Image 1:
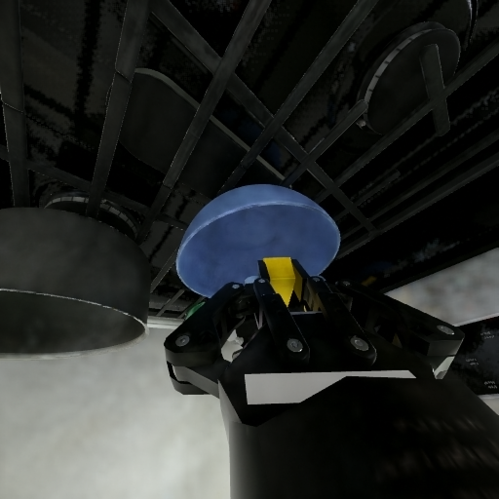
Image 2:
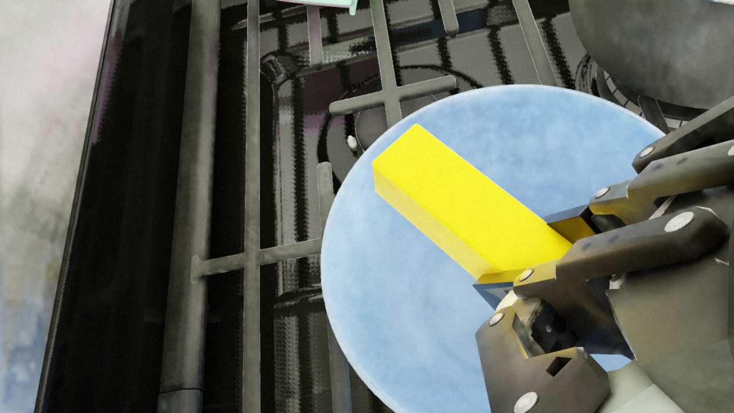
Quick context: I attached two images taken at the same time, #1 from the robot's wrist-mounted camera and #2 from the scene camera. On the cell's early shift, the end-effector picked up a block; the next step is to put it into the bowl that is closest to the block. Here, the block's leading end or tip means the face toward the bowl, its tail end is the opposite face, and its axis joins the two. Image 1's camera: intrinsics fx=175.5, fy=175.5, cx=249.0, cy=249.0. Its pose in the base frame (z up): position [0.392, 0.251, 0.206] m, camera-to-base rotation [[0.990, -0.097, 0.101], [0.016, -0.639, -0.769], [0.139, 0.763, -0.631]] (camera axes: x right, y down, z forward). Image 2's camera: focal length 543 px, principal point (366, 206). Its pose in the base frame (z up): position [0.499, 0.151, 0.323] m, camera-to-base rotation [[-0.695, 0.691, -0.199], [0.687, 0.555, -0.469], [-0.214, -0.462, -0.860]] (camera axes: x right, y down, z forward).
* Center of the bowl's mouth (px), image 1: (260, 267)
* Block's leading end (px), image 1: (272, 282)
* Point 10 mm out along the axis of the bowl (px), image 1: (262, 275)
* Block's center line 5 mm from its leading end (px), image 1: (272, 286)
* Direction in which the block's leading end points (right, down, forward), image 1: [-0.06, -0.69, 0.72]
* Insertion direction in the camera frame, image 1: [-0.14, -0.76, 0.63]
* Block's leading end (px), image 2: (465, 230)
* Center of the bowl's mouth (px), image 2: (508, 242)
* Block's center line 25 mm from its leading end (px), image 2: (470, 203)
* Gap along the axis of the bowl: 13 mm
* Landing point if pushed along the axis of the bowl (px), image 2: (466, 243)
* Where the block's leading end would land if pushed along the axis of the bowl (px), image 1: (269, 272)

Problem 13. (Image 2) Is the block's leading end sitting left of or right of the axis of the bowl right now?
Left

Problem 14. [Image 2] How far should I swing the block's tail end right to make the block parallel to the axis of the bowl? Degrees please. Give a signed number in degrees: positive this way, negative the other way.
-8

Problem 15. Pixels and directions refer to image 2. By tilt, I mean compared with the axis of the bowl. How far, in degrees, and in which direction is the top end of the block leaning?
8° to the right
